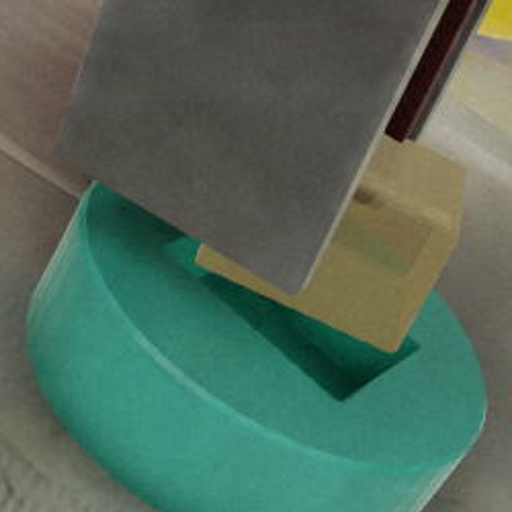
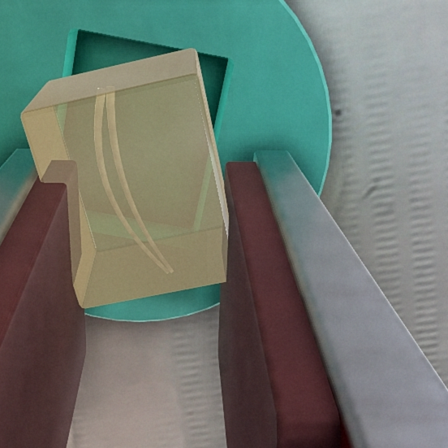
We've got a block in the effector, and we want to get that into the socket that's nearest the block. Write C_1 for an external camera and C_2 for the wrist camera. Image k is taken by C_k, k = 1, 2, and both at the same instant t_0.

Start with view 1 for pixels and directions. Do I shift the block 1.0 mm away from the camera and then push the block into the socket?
No. Tilt the block's back end 6 deg right, pivoting on its leading end. Turn it 23 deg clockwise, as seen from its back end. Then make that move, and push it straight in.
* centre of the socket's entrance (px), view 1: (297, 299)
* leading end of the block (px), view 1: (306, 272)
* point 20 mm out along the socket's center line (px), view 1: (399, 141)
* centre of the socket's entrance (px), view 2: (134, 144)
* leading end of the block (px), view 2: (142, 155)
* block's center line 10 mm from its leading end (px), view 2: (137, 186)
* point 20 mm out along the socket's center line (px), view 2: (123, 186)
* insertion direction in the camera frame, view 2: [0.02, -0.31, 0.95]
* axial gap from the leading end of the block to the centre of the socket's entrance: 3.6 mm
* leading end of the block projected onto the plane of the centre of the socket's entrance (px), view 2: (143, 149)
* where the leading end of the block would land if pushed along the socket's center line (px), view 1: (289, 299)
